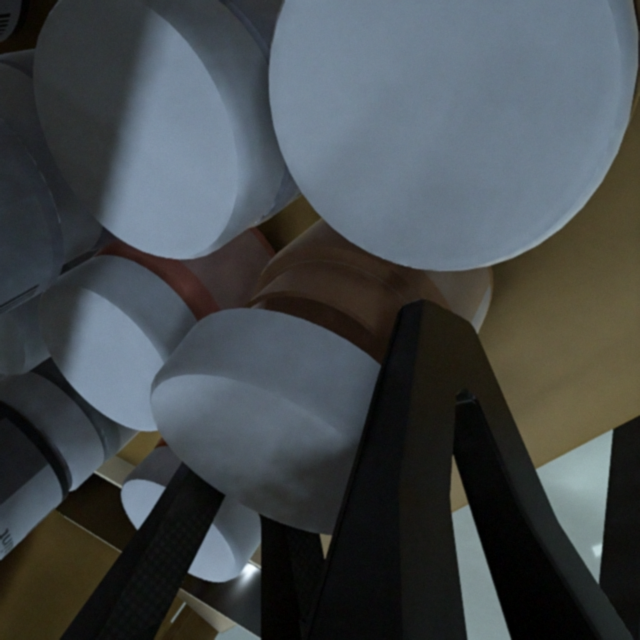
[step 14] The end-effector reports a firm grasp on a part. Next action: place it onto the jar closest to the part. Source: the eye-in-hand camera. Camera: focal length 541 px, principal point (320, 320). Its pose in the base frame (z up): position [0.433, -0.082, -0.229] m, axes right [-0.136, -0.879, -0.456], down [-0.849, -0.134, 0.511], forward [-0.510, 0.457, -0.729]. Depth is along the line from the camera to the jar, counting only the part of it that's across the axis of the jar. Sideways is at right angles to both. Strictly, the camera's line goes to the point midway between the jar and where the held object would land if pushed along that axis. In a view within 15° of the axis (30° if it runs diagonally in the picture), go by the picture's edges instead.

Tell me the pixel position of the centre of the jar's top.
(315, 382)

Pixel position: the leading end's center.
(298, 400)

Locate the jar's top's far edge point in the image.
(277, 431)

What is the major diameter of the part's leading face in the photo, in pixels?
256 px

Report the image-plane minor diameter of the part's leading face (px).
136 px

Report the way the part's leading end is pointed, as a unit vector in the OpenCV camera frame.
[0.38, -0.67, 0.64]

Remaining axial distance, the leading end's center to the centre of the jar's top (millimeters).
7.7 mm

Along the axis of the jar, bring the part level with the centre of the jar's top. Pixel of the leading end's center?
(318, 375)

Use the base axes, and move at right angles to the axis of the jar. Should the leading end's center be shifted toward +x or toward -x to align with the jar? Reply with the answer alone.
-x

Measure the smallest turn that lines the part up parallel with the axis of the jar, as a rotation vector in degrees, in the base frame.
[-3, 11, 0]

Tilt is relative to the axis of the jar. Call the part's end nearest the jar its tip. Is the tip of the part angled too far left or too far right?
Too far left

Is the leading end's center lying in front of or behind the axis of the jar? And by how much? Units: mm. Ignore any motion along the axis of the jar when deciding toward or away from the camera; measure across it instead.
In front, 2.1 mm

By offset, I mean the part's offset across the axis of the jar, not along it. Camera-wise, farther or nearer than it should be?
Nearer

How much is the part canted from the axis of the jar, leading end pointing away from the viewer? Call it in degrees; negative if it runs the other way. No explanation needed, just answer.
-7.3

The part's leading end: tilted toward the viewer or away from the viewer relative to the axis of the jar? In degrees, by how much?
Toward, 7.3 degrees

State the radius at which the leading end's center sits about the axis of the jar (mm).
2.1 mm
